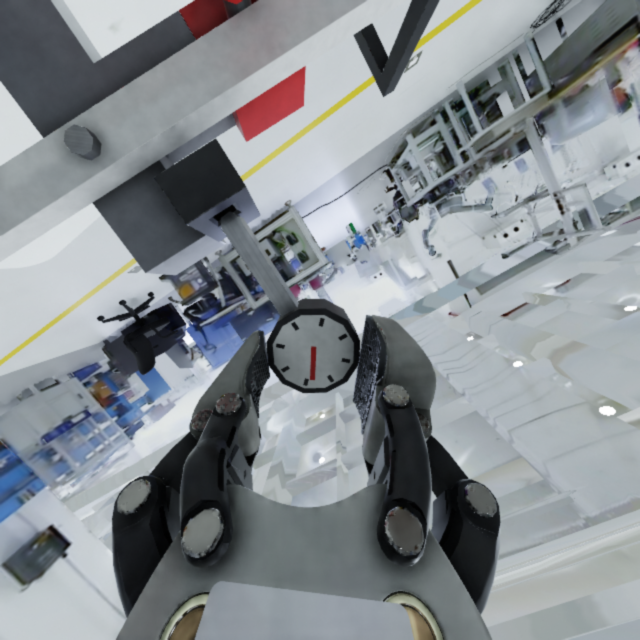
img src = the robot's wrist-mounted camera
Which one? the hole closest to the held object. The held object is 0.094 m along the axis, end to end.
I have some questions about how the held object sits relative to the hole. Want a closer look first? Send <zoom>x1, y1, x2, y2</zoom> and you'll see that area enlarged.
<zoom>160, 170, 280, 290</zoom>
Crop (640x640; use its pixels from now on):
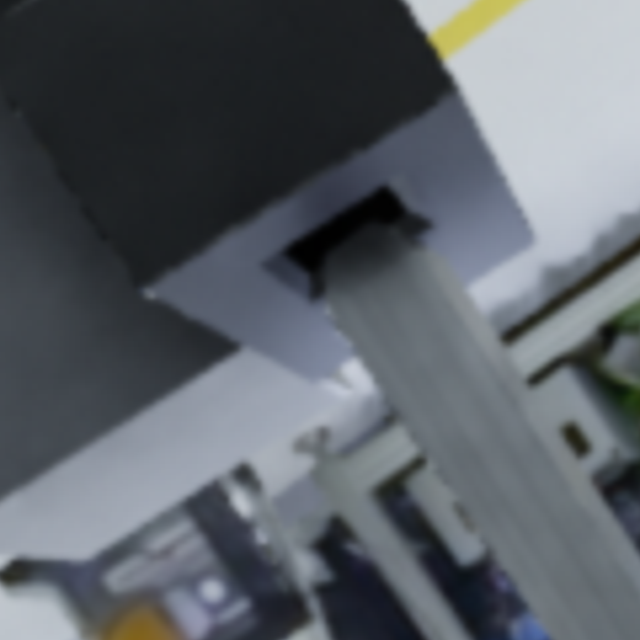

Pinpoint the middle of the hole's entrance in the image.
(353, 242)

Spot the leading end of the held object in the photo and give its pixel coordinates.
(358, 239)

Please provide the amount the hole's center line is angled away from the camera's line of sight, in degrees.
71°

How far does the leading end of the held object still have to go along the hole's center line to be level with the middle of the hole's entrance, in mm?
1.3 mm

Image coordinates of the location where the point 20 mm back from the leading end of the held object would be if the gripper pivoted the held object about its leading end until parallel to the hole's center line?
(499, 454)

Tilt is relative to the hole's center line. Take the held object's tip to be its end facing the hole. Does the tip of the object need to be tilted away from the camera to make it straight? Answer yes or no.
yes

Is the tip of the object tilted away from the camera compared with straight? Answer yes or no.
no

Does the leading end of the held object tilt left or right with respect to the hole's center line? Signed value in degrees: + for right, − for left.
-1

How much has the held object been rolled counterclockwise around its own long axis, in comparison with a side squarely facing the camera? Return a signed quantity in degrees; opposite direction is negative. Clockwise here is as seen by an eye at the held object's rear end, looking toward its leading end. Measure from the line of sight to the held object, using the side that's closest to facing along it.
14

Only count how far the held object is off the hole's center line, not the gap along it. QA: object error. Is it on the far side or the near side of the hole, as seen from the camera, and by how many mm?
Near side, 3.7 mm
